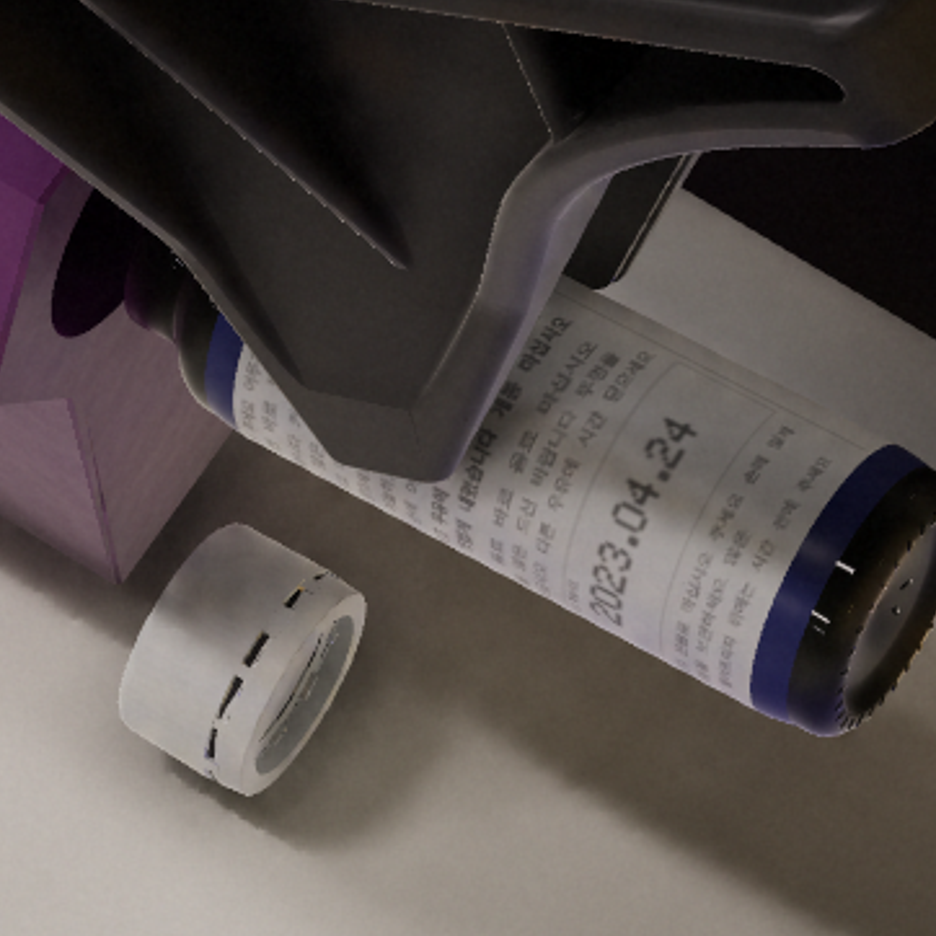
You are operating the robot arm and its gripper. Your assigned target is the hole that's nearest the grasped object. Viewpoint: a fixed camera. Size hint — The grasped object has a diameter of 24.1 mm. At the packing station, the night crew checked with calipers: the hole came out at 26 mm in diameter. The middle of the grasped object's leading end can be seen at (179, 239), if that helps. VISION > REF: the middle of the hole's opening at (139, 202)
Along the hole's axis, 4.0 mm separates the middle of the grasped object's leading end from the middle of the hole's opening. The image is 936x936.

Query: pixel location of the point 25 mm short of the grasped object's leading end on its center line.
(426, 368)
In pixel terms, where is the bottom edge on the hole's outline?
(61, 336)
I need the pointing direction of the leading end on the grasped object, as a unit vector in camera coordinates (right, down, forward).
[-0.81, -0.43, 0.40]
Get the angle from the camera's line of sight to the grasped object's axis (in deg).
68
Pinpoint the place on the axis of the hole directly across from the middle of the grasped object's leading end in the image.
(178, 225)
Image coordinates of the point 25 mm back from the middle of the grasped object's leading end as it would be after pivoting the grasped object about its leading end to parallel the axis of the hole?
(427, 384)
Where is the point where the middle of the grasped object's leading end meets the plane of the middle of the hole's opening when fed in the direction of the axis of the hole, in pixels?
(140, 216)
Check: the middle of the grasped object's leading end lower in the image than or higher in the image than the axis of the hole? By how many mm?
0.9 mm lower
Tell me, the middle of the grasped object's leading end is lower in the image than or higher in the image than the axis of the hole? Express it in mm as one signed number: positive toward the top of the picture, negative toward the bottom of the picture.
-0.9
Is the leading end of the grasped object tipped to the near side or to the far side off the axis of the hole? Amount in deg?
6° to the far side
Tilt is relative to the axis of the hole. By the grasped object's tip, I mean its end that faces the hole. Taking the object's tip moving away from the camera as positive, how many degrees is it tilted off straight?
6°
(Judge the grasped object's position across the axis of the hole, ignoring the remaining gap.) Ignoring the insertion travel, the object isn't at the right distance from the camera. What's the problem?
It's too far from the camera.
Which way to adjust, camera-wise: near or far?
Near.
